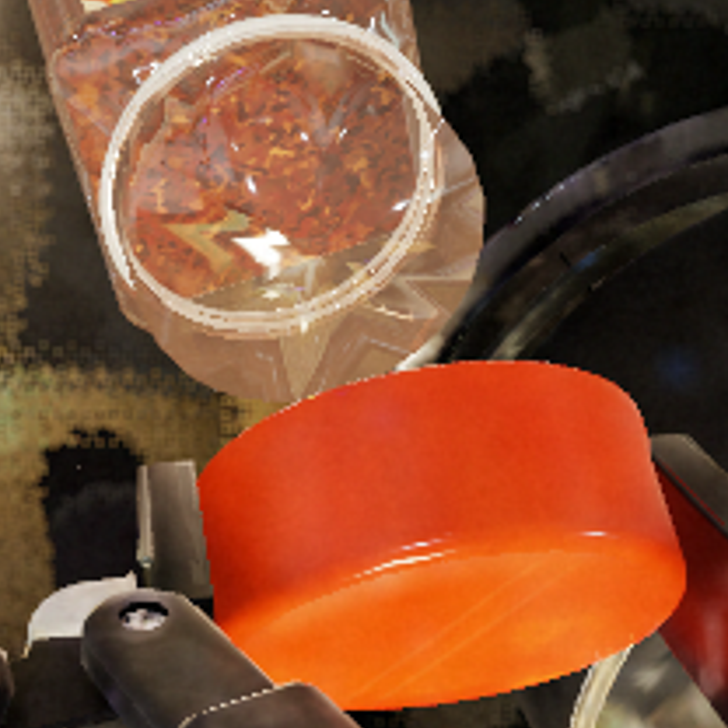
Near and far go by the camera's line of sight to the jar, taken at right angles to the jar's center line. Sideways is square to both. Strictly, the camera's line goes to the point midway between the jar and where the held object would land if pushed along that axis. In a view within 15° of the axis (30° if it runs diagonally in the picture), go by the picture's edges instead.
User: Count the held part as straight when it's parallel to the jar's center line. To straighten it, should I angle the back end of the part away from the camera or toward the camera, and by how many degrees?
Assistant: Toward the camera, 20 degrees
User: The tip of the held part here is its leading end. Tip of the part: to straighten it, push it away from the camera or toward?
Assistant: Away
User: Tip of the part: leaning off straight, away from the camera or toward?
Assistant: Toward
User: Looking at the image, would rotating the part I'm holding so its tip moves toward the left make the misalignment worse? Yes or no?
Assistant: No
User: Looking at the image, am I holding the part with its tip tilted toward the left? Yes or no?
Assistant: No
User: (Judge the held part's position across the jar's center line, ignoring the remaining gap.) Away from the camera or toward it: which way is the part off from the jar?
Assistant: away
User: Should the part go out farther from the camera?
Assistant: No
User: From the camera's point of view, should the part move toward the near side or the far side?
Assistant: Toward the near side.
